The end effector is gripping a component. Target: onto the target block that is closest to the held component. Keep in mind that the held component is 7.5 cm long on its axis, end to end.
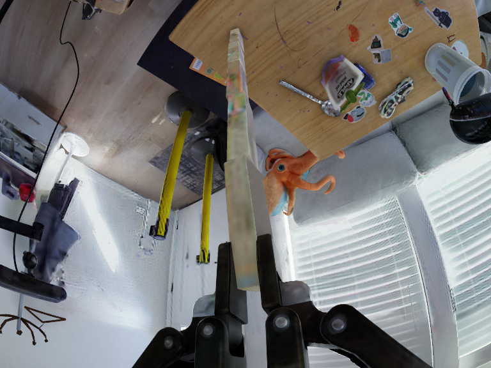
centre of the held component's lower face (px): (243, 168)
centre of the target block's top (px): (243, 169)
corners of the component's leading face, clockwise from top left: (223, 162), (244, 153), (262, 174), (242, 181)
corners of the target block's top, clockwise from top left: (226, 160), (249, 154), (259, 177), (239, 182)
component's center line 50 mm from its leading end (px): (252, 242)
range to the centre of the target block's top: 14.3 cm
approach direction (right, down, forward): [-0.04, -0.82, 0.57]
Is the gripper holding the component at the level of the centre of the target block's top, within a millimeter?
yes
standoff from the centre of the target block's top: 0.9 mm
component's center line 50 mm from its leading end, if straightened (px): (247, 242)
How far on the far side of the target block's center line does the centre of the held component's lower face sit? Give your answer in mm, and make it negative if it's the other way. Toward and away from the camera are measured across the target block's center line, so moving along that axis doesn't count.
-2.1
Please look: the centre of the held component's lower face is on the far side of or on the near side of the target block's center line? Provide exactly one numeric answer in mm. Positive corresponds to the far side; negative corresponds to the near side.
-2.1
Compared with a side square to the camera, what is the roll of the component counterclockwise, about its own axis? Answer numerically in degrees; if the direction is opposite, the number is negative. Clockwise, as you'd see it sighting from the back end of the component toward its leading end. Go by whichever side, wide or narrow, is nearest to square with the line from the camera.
24.2
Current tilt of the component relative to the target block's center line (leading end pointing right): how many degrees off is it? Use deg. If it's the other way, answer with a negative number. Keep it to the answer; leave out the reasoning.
-3.0
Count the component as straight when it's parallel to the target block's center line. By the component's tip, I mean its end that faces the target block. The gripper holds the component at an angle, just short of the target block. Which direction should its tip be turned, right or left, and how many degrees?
Right, 3.0 degrees
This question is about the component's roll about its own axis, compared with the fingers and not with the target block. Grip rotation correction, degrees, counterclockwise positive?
-10.9°
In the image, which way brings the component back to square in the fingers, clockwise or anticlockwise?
clockwise
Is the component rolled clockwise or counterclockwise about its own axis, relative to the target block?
counterclockwise
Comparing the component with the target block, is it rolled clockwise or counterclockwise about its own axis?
counterclockwise
